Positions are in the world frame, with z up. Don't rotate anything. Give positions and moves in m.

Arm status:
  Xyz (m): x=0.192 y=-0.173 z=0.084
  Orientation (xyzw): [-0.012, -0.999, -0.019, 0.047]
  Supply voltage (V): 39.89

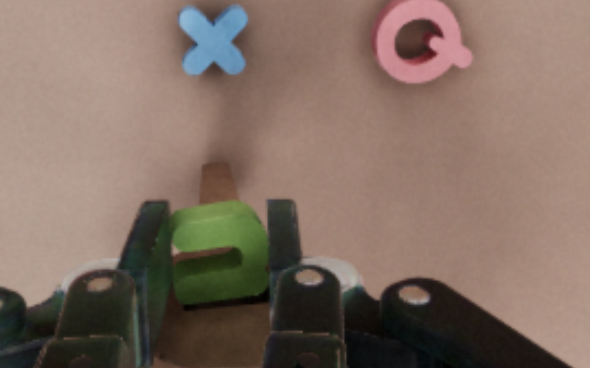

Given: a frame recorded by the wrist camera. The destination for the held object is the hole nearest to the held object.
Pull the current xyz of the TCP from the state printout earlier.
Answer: x=0.192 y=-0.173 z=0.084
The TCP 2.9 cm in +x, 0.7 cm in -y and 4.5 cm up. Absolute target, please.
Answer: x=0.221 y=-0.180 z=0.129
